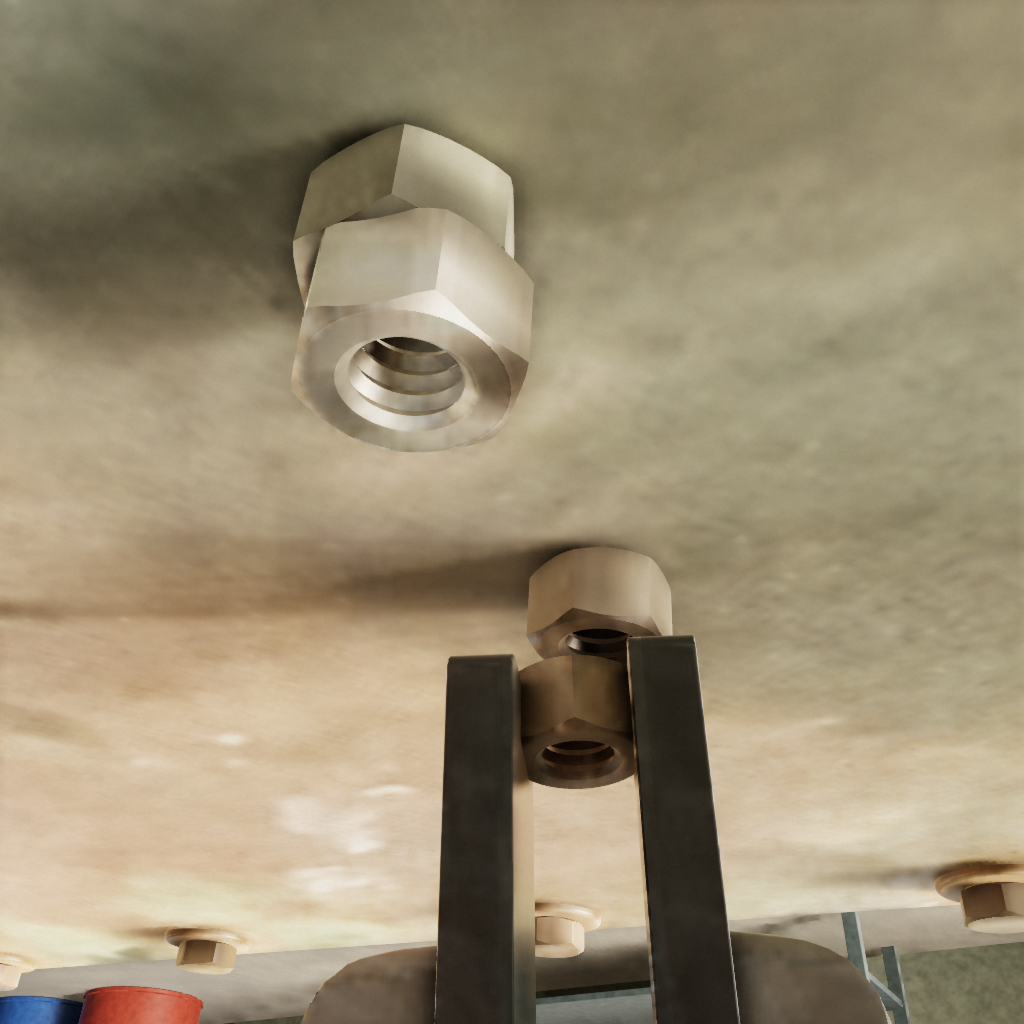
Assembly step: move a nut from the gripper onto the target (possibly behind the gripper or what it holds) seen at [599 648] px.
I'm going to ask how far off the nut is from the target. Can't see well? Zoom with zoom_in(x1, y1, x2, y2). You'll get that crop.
zoom_in(380, 500, 750, 870)
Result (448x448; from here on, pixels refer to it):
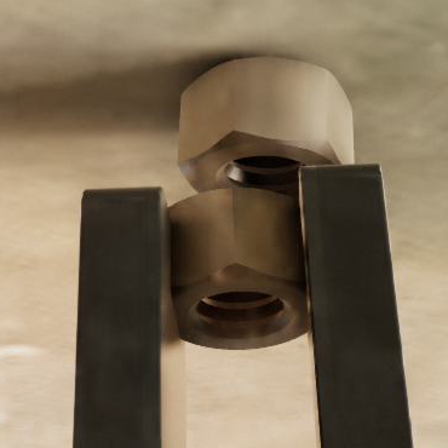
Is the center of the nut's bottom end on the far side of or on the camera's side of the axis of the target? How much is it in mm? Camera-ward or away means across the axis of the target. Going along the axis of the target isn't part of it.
3.5 mm to the far side
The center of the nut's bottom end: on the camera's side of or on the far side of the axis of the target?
Far side
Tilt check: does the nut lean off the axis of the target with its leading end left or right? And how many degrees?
3° left
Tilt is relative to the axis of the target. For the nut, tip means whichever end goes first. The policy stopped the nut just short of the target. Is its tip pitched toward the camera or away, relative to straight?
Its tip is pitched away from the camera.
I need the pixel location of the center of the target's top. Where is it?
(266,180)
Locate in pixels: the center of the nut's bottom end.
(236,227)
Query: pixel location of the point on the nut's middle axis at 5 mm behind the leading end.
(238,277)
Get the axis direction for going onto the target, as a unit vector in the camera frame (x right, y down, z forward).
[0.06, -0.82, 0.57]
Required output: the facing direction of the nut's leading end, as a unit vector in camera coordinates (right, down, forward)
[0.00, -0.77, 0.64]
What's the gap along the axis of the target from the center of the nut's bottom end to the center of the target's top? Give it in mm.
3.1 mm
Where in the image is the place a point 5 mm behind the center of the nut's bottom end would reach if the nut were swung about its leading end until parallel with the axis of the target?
(235,279)
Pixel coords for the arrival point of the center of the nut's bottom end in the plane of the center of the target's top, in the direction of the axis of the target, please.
(236,196)
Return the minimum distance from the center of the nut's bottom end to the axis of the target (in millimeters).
4.3
